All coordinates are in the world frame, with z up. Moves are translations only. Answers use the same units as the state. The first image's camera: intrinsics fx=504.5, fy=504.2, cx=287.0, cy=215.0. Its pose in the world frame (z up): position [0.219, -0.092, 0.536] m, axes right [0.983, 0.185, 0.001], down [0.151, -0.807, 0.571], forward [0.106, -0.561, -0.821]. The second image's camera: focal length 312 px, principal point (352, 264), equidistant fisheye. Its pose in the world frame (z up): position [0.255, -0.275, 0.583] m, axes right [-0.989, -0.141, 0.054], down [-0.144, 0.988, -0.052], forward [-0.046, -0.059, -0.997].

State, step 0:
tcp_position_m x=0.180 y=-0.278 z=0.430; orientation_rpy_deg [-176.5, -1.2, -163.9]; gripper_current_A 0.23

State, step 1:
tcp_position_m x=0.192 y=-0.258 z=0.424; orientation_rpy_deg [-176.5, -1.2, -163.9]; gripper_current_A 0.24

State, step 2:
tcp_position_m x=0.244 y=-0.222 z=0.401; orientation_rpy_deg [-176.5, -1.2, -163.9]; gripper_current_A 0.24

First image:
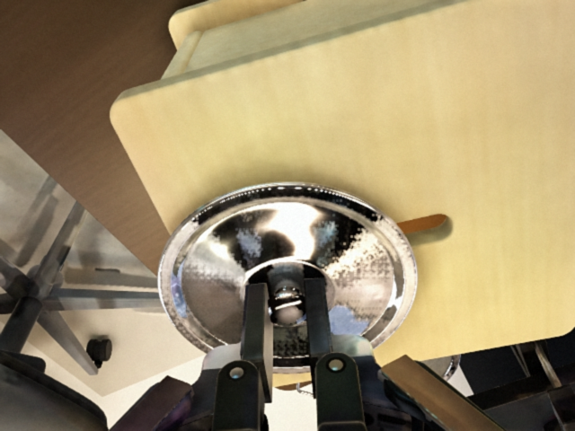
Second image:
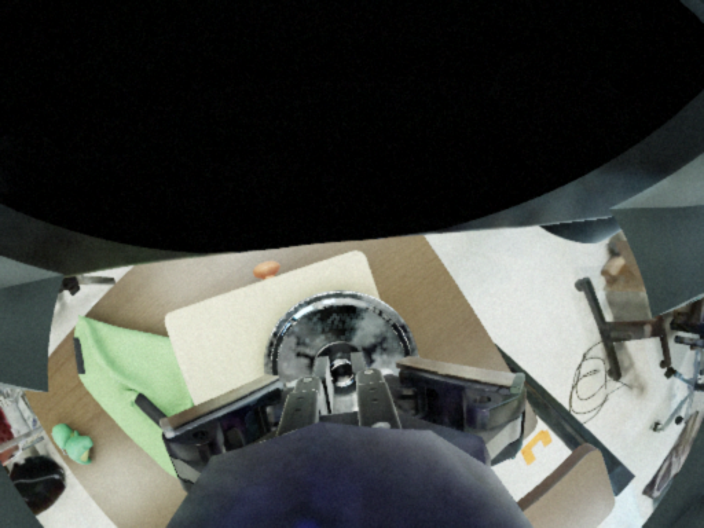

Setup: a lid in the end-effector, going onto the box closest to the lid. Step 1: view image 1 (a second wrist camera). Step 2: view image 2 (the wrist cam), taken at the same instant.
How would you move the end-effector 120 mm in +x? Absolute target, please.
x=0.364 y=-0.222 z=0.401

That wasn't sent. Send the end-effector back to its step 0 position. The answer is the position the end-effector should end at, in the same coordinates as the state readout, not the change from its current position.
x=0.180 y=-0.278 z=0.430

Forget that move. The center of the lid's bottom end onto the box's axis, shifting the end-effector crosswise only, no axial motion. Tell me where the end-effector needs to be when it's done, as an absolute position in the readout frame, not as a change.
x=0.273 y=-0.198 z=0.401
